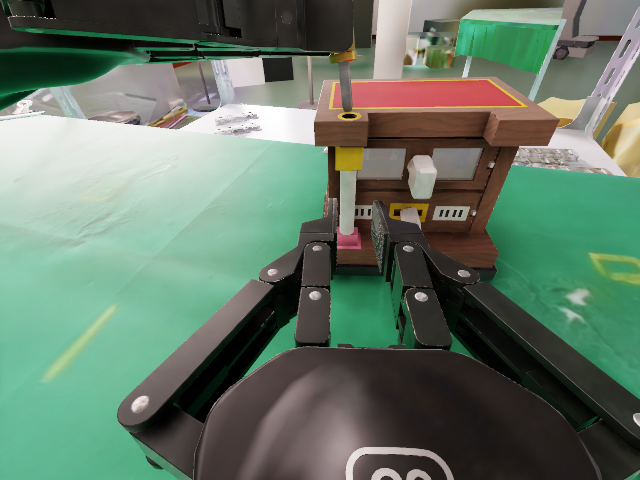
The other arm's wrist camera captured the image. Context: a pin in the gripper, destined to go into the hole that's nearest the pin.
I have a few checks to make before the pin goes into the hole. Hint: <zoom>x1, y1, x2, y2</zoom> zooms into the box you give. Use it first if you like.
<zoom>320, 30, 420, 130</zoom>
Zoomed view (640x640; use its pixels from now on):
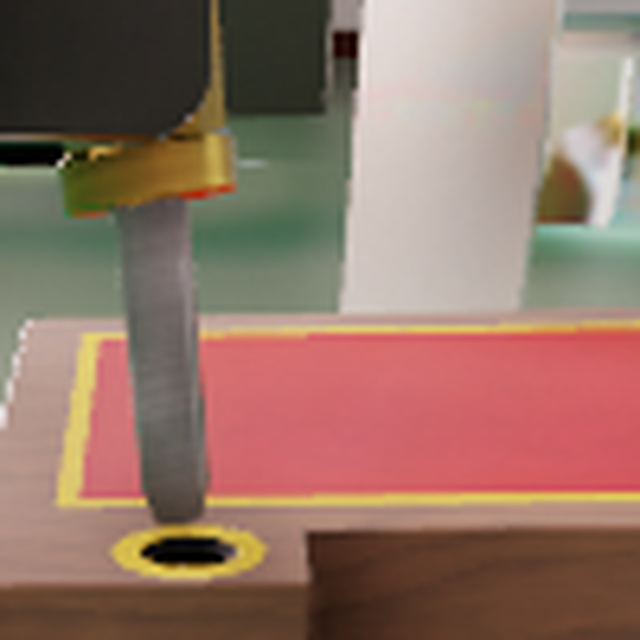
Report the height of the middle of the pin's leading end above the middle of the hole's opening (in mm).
1
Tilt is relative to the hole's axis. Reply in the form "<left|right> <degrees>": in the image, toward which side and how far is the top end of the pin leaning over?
left 7
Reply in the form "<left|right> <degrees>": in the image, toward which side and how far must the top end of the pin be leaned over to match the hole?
right 7
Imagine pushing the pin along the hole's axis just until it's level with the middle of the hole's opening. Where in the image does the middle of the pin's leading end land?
x=178, y=534
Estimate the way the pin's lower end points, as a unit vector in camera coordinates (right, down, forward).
[0.14, 0.87, 0.47]
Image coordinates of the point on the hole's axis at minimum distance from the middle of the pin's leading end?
x=189, y=539
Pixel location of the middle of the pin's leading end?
x=179, y=522
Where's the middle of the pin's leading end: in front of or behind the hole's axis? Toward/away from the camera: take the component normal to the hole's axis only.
Behind
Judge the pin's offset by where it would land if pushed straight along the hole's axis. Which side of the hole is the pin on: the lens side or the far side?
the far side
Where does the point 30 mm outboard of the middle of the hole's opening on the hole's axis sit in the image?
x=200, y=141
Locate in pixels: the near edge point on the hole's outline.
x=188, y=566
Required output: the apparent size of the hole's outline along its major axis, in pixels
85
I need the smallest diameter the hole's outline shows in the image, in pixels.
29
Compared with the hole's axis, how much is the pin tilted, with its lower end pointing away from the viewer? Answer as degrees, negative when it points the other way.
-12
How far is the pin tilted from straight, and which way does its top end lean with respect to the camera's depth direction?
12 degrees, top end away from the camera
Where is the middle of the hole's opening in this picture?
x=188, y=551
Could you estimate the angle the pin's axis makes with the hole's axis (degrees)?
14
